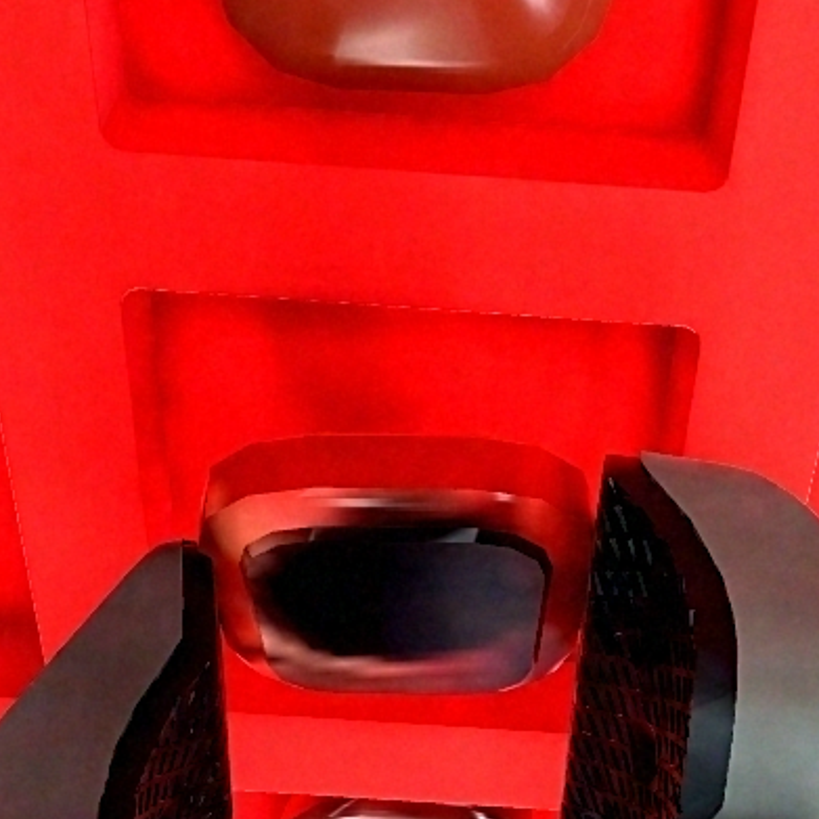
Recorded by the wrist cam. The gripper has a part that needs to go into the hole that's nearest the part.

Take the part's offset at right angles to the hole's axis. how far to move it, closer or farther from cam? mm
farther, 8.8 mm
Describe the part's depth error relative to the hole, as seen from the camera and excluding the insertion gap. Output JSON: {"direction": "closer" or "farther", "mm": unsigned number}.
{"direction": "closer", "mm": 8.8}
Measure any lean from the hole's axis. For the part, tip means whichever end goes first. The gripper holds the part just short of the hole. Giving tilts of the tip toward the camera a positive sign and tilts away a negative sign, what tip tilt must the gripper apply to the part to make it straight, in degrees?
-24.2°
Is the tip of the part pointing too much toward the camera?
Yes
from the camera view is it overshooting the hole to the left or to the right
to the left
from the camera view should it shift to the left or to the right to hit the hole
to the right
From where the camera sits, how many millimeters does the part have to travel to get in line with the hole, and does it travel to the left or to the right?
0.6 mm, to the right
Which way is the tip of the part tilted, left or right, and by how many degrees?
Left, 1.7 degrees
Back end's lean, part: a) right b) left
a
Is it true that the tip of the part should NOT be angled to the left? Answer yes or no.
yes
